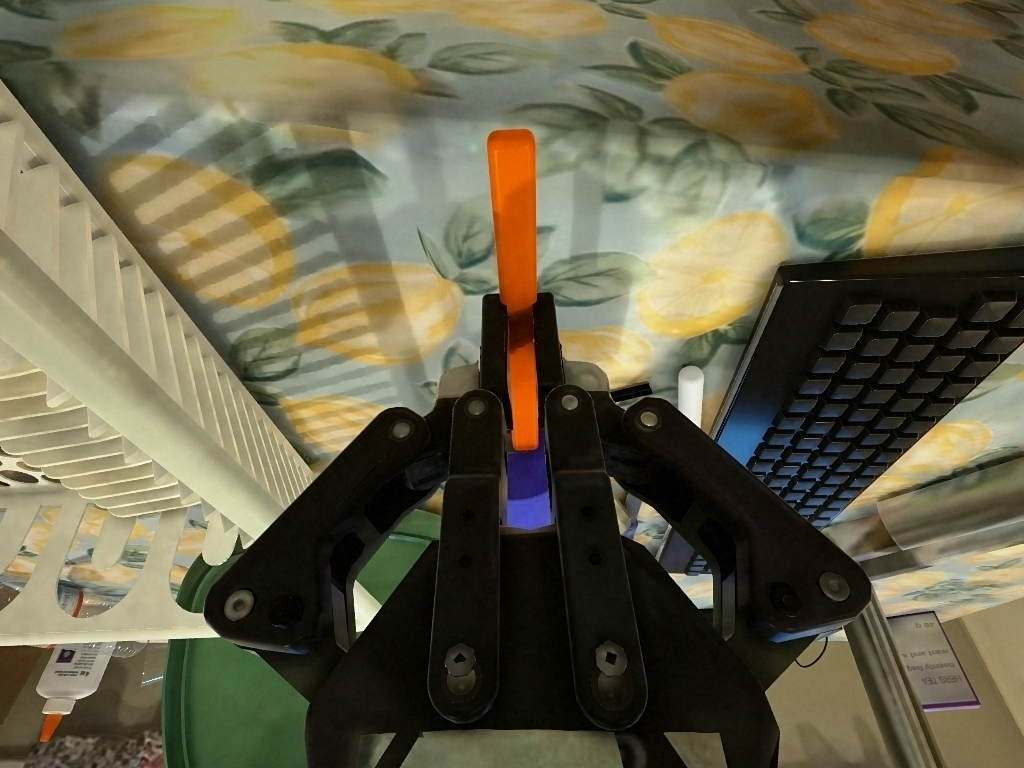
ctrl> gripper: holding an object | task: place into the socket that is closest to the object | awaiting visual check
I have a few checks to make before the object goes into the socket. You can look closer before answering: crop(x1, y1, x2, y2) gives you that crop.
crop(480, 380, 580, 480)
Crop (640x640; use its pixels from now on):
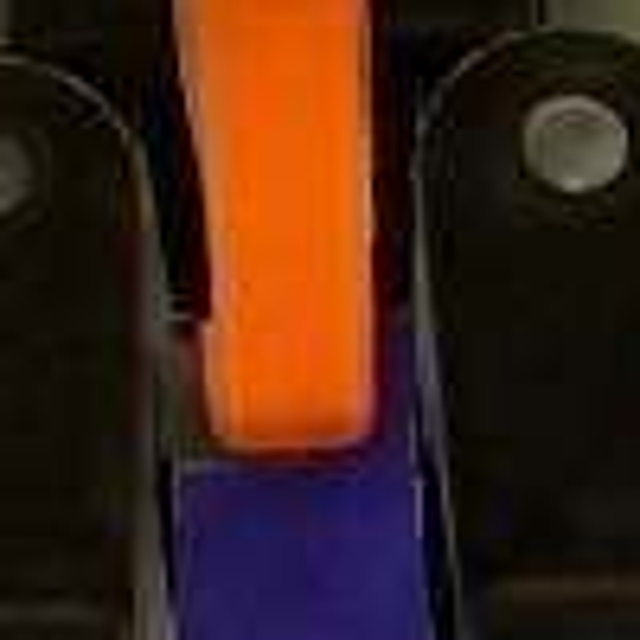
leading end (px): [291, 418]
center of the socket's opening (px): [222, 401]
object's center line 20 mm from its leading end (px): [284, 254]
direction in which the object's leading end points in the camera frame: [0.05, 0.61, 0.79]

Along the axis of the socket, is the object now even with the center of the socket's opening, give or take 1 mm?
yes
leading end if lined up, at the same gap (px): [222, 397]
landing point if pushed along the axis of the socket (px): [292, 422]

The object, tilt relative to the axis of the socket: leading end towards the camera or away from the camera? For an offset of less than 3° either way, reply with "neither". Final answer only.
neither

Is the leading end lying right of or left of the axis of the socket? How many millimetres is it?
5 mm right

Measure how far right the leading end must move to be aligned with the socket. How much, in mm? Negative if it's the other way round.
-5
